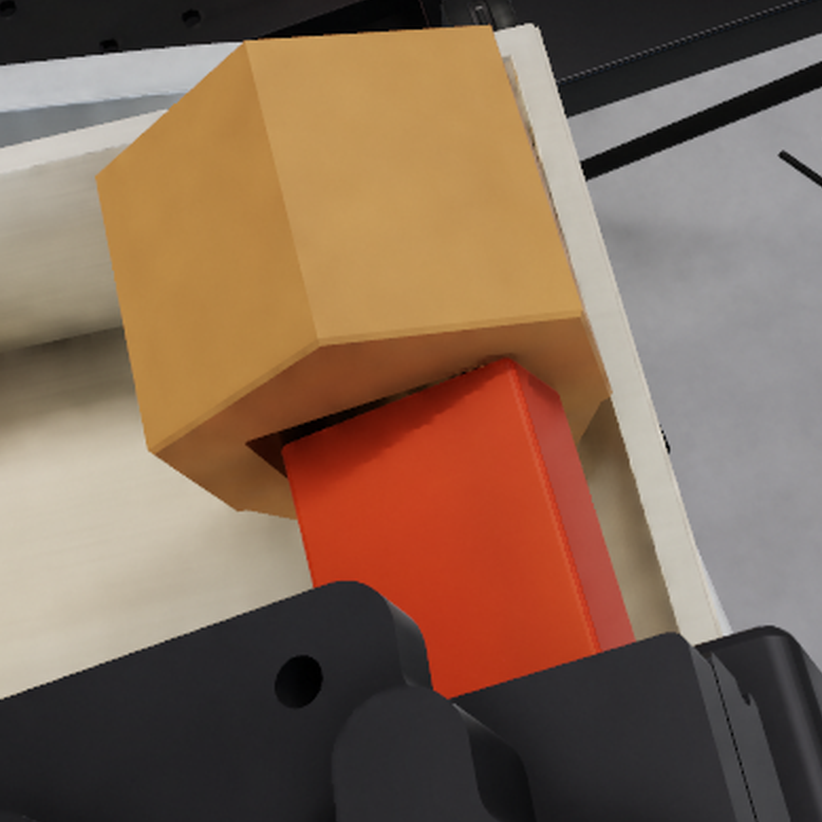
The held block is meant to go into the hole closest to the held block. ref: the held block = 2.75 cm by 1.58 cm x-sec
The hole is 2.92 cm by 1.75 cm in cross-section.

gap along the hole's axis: 0.6 mm
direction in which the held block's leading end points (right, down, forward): [-0.20, -0.91, 0.36]
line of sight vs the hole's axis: 70°
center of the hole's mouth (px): (389, 425)
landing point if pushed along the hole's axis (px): (417, 412)

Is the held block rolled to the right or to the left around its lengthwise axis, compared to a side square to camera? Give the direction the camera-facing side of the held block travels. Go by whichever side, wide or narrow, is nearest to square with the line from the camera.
left

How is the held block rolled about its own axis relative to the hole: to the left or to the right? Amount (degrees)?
left, 11°

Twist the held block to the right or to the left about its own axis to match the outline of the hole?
right
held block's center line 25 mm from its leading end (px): (479, 637)
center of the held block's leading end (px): (419, 417)
